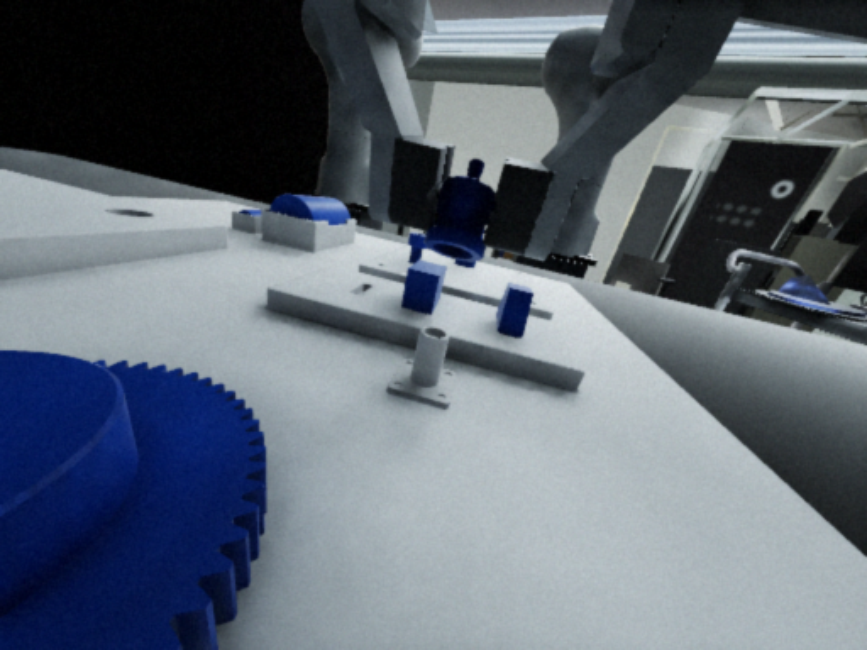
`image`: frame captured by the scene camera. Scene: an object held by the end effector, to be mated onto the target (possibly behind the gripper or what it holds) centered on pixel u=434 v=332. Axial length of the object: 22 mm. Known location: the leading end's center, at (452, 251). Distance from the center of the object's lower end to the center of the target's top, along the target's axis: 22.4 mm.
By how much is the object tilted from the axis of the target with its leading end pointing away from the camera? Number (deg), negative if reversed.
-23
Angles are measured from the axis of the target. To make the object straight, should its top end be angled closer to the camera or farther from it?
It should be angled closer to the camera.
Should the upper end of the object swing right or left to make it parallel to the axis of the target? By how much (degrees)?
2° left
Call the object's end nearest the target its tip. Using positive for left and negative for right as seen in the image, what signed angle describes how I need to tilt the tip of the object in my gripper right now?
-2°
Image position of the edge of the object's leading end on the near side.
(455, 243)
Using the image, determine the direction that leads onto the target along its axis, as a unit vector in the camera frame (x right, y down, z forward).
[-0.20, 0.90, 0.38]
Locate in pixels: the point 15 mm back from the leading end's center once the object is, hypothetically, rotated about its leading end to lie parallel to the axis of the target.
(468, 183)
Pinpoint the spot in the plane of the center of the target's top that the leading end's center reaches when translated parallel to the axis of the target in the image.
(433, 335)
